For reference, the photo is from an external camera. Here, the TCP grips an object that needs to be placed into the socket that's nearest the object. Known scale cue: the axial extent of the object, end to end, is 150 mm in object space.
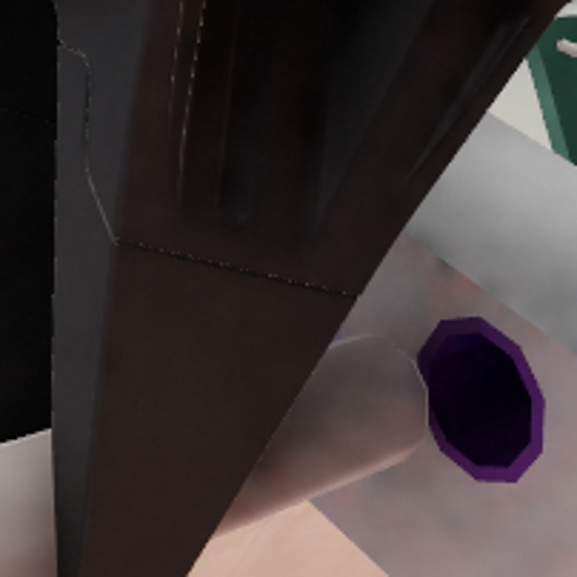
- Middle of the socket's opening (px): (478, 401)
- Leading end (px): (393, 392)
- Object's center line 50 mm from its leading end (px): (36, 520)
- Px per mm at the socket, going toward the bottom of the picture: 8.0
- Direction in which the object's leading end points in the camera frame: [0.71, -0.27, 0.65]
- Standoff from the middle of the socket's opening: 5.9 mm
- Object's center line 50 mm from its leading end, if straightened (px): (37, 530)
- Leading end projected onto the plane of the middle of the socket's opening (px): (426, 379)
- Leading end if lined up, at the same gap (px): (445, 414)
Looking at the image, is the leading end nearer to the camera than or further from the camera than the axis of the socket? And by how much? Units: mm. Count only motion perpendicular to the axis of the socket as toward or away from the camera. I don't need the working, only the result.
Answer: Further, 7.5 mm
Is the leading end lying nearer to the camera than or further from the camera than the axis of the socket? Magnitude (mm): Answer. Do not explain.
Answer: Further, 7.5 mm
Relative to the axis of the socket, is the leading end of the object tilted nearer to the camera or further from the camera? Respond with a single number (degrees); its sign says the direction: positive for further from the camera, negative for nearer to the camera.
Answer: +1
